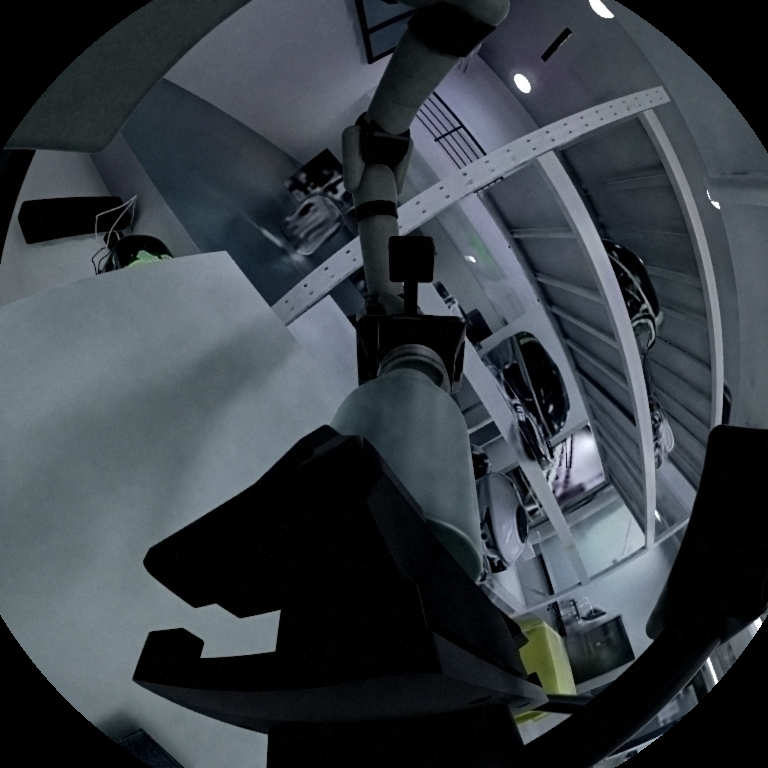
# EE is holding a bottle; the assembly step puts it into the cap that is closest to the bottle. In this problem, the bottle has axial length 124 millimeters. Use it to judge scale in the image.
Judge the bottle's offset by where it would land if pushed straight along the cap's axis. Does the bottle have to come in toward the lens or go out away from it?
in
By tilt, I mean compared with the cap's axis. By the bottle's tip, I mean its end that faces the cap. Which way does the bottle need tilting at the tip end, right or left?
Left
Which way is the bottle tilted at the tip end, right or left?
Right
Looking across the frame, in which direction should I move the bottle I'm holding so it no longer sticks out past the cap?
To the right.
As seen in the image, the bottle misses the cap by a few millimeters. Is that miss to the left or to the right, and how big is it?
To the left, 4.2 mm
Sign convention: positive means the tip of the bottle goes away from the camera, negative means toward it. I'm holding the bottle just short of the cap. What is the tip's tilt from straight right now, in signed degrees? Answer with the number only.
-2.0
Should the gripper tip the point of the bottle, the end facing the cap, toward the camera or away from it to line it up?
Away from it
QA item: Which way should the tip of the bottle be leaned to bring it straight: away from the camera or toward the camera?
The tip should be leaned 2.0° away from the camera.
